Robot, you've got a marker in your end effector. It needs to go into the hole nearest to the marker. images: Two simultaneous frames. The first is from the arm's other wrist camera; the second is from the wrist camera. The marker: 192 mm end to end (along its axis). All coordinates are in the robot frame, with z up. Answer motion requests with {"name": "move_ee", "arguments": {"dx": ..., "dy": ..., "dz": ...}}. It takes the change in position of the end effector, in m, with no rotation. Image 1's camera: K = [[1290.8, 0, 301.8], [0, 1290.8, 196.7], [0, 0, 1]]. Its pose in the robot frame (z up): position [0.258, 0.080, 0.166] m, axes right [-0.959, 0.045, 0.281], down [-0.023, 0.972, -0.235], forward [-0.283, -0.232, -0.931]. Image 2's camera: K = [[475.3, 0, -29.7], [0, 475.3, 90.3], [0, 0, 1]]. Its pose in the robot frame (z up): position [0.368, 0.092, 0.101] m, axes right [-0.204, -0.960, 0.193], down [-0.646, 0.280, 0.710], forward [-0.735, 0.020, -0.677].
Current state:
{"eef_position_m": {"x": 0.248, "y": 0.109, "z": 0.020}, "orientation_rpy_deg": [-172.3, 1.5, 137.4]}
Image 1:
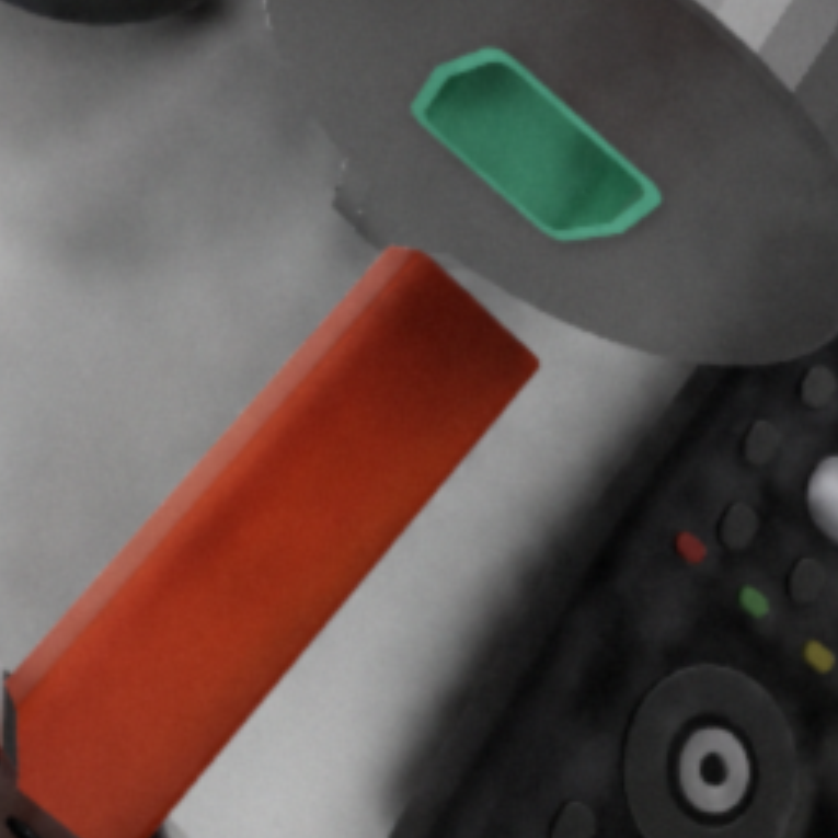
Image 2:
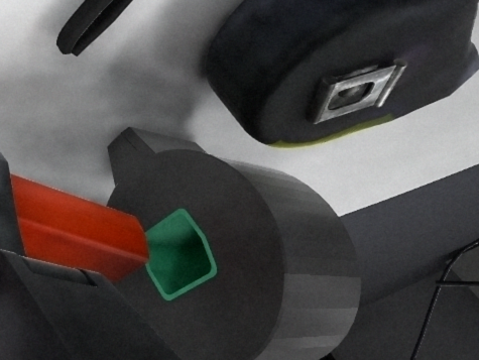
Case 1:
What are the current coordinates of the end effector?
{"x": 0.248, "y": 0.109, "z": 0.020}
